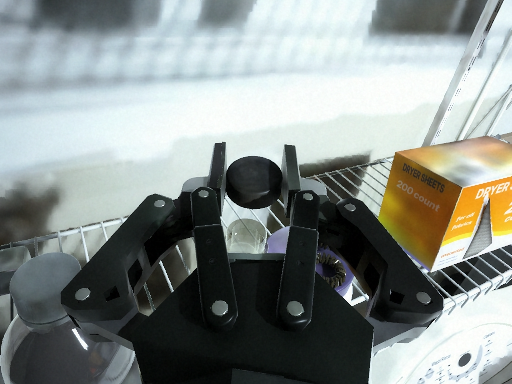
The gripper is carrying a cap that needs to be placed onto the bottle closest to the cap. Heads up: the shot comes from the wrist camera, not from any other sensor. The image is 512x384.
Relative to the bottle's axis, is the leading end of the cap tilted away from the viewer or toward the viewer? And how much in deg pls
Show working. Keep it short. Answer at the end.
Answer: If it were straight, the cap would be seen about 54° from end-on
It's seen about 44° from end-on
Its top leans 54 - 44 = 10° toward the viewer, so its leading end points away from the viewer
So: 10° away

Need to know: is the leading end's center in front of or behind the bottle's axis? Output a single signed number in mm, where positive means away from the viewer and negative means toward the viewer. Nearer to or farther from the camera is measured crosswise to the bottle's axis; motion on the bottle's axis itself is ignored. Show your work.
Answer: Leading end at (253, 188), bottle at (247, 230)
Gap along the axis ≈ 33.2 mm
Pushed straight on, it lands at (247, 232)
Its miss has a component of 2.3 px toward the viewer
Scale that way ≈ 1.13 px/mm
Offset = 2.3 / 1.13 = 2.0 mm
So: -2.0

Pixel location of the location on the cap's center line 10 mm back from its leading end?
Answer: (254, 175)

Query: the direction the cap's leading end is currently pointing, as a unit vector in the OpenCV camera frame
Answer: [-0.04, 0.69, 0.72]

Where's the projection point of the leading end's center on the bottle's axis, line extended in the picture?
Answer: (253, 186)

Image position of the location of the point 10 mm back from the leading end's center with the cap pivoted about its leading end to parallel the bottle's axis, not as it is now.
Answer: (255, 173)

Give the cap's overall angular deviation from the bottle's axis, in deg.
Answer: 11
